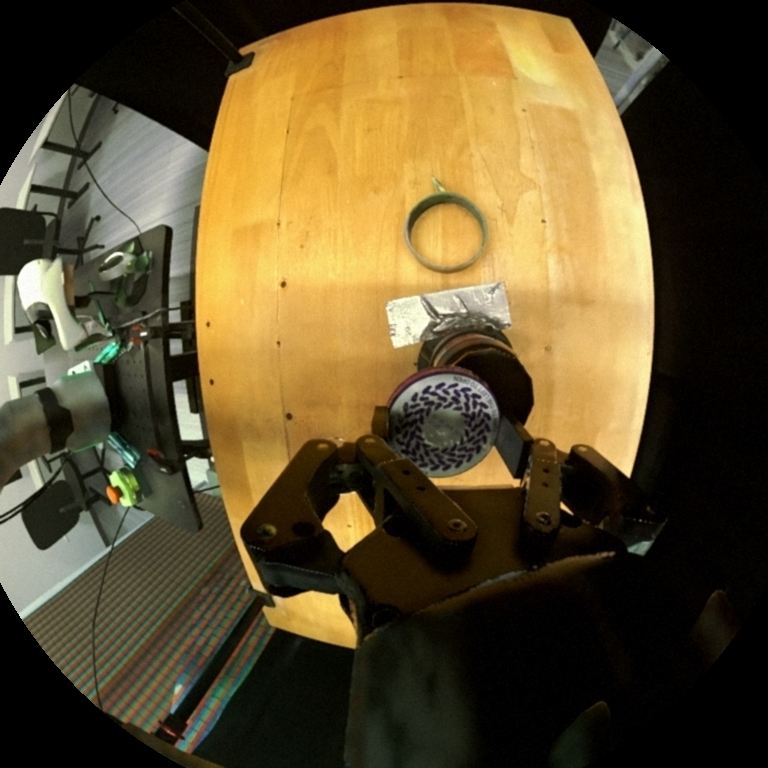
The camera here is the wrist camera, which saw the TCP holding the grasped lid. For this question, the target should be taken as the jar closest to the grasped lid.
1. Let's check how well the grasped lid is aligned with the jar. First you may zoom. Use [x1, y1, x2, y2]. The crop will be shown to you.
[300, 210, 640, 550]
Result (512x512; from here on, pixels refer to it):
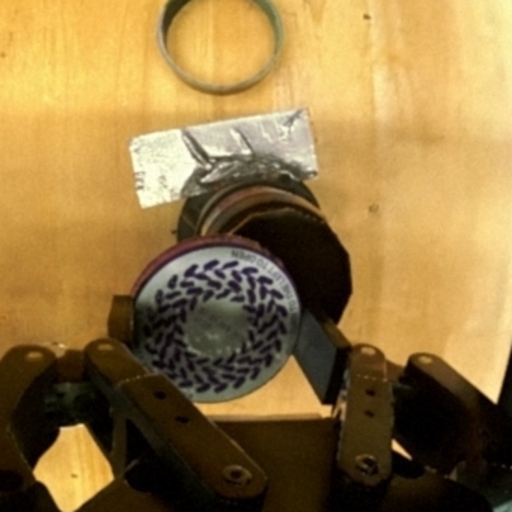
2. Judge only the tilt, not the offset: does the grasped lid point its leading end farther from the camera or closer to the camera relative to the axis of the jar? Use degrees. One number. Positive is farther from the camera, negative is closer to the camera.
-9
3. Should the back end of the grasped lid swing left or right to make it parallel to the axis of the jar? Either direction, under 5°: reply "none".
Left
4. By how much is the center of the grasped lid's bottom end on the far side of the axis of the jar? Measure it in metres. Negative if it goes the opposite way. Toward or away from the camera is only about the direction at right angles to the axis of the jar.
0.002
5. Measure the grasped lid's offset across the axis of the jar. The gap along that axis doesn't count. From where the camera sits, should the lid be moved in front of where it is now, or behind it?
in front
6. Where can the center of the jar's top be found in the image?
[282, 285]
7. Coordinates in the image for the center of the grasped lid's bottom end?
[213, 320]
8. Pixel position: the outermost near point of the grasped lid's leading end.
[190, 237]
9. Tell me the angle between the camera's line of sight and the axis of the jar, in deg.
17°
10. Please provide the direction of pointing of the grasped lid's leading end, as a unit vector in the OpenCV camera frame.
[0.02, -0.30, 0.95]
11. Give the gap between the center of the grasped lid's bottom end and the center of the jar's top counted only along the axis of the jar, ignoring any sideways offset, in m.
0.014 m
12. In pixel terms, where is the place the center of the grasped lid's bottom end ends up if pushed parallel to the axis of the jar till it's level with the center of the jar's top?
[213, 309]
